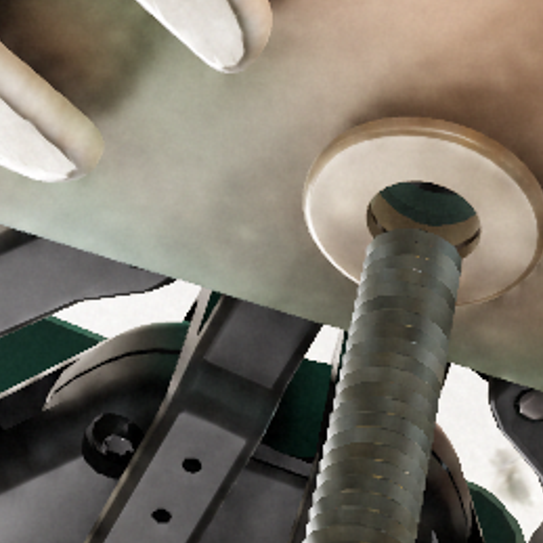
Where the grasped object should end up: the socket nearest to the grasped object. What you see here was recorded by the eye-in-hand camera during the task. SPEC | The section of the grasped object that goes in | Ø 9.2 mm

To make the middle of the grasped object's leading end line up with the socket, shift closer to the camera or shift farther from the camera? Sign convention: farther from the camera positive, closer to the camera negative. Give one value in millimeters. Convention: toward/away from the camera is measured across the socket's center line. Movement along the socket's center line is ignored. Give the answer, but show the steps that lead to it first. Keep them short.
Leading end at (415, 254), socket at (423, 223)
Gap along the axis ≈ 5.1 mm
Pushed straight in, it lands at (424, 217)
Its miss has a component of 5.2 px closer to the camera
Scale that way ≈ 7.6 px/mm
Offset = 5.2 / 7.6 = 0.7 mm
Answer: +0.7
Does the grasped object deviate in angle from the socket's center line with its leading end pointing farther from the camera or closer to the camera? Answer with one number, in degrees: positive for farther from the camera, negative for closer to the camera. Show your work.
Leading end at (415, 254)
30 mm back along its center line: (361, 532)
If it were straight, that would be at (349, 509)
The difference has a component of 20.7 px farther from the camera
At about 7.71 px/mm, that's 20.7 / 7.71 = 2.7 mm
Its rear end leans asin(2.7 / 30) = 5° that way, so its leading end points closer to the camera
Answer: -5
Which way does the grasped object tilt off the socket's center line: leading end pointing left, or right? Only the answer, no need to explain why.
Left
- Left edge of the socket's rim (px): (366, 208)
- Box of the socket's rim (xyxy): [366, 178, 481, 265]
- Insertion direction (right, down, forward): [0.13, -0.60, 0.79]
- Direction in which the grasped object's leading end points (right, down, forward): [0.10, -0.67, 0.73]
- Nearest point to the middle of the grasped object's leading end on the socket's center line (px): (414, 259)
